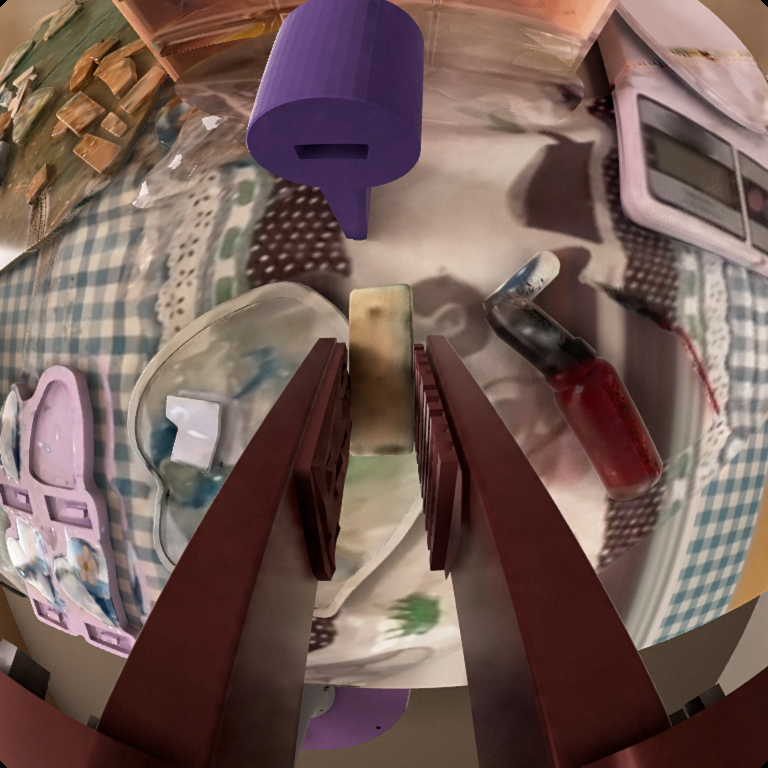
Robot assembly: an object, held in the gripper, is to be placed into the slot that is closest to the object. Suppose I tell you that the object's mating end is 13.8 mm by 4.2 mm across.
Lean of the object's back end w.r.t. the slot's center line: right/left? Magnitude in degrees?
6° right

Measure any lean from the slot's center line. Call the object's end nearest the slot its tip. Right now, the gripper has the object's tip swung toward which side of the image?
Left

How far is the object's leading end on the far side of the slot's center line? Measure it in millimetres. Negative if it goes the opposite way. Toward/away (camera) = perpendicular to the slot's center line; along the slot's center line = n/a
+6.4

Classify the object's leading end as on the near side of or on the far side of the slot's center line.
far side

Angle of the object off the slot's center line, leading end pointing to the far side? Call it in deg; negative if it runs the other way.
-8

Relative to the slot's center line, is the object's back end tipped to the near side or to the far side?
far side

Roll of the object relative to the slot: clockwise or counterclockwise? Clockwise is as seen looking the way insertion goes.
counterclockwise

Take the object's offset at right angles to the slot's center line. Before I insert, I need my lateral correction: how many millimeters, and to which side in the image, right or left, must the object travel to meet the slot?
13.3 mm, left

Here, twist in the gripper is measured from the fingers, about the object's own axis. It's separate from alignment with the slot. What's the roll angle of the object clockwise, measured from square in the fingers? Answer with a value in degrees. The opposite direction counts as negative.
-9

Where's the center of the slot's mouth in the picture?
(332, 151)

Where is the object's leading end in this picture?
(381, 284)

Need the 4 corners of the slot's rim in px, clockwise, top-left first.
(292, 145), (368, 143), (369, 159), (299, 159)

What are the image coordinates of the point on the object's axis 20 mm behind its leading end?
(383, 377)

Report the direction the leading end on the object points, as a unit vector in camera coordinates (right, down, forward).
[-0.02, -0.98, -0.18]

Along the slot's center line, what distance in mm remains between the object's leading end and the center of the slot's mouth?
28.1 mm

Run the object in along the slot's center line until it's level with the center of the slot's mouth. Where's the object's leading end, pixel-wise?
(390, 170)

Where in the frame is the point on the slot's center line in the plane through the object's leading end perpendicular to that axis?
(317, 272)
